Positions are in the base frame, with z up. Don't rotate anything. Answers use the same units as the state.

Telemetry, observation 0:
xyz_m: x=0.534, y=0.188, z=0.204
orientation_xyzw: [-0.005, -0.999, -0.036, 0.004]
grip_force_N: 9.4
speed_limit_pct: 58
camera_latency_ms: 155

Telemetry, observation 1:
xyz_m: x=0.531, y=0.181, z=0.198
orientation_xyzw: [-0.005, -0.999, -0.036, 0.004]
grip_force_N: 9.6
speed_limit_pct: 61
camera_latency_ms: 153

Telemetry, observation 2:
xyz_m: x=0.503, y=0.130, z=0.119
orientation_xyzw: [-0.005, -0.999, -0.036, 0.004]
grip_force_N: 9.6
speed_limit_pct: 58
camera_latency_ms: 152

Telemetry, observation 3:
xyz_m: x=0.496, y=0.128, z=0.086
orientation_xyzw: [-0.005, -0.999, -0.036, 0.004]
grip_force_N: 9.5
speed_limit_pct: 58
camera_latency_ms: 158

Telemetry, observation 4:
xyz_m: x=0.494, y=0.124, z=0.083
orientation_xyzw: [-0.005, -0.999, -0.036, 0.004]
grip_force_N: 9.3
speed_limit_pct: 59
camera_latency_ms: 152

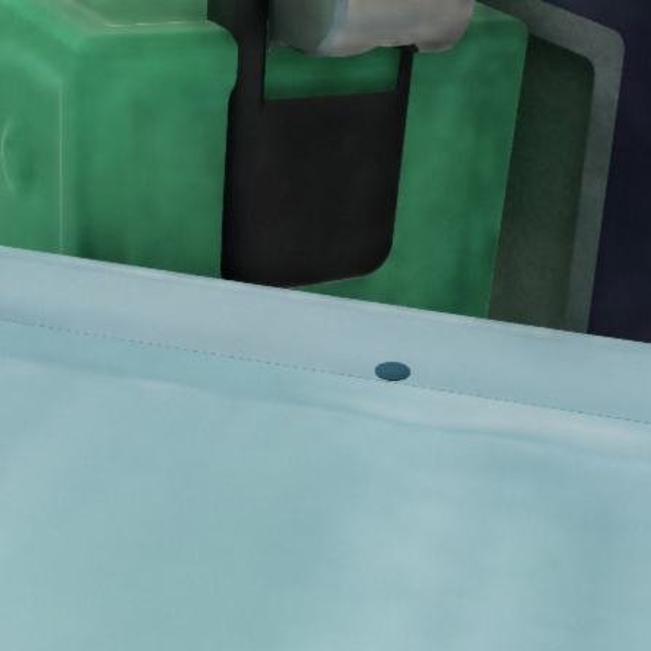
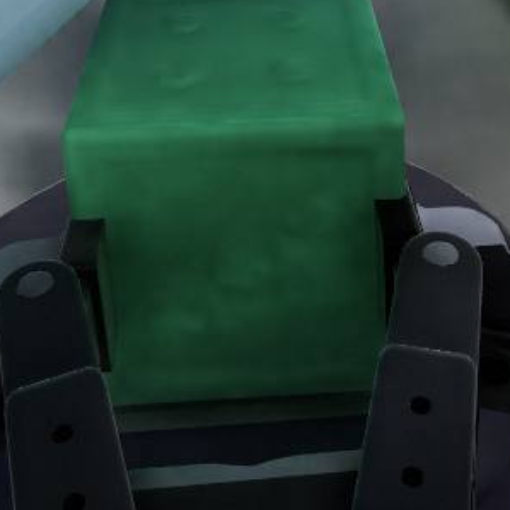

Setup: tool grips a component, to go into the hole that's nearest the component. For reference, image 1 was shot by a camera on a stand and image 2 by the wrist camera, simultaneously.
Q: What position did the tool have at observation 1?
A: x=0.531, y=0.181, z=0.198
